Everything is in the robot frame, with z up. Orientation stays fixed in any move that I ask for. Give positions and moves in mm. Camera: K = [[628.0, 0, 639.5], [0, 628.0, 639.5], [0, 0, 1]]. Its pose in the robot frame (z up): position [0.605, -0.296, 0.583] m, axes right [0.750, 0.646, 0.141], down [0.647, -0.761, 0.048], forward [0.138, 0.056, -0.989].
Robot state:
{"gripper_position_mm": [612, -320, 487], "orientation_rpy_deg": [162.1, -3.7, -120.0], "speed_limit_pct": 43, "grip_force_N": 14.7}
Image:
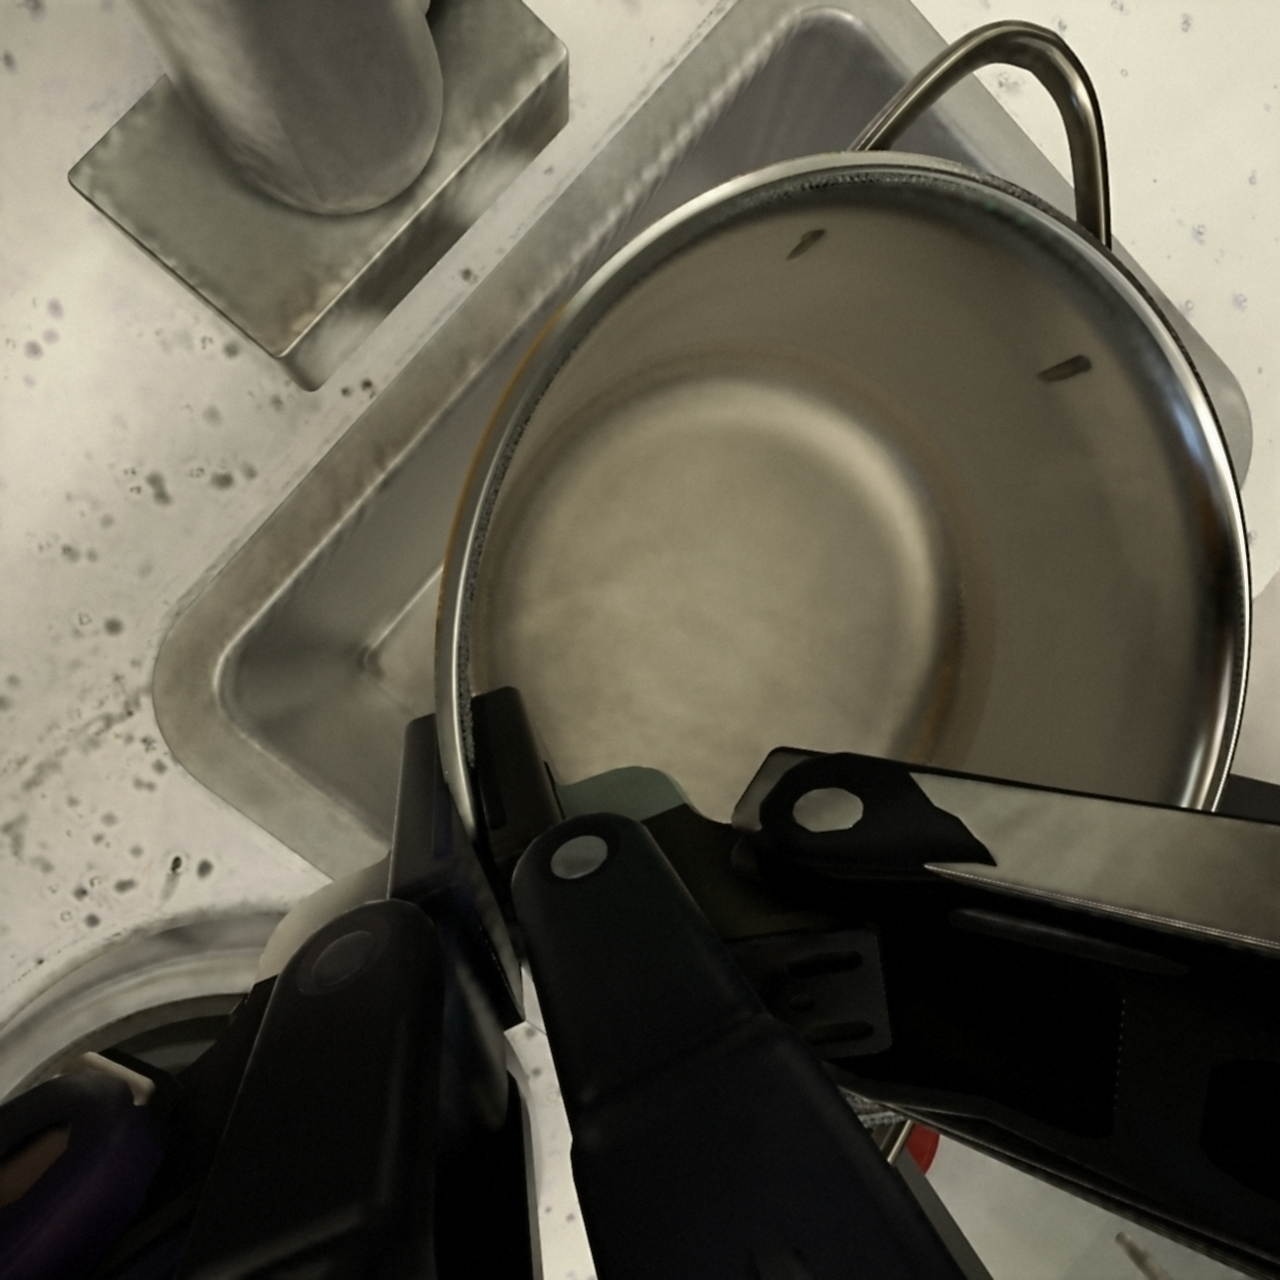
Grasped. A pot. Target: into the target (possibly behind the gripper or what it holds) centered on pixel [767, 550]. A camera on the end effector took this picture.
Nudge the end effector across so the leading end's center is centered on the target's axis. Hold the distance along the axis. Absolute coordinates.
[608, -296, 487]
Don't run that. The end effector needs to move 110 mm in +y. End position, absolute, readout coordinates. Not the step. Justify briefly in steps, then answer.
Now at [612, -320, 487]
Move by [0, 110, 0]
x: 612 + 0 = 612
y: -320 + 110 = -210
z: 487 + 0 = 487
Answer: [612, -210, 487]
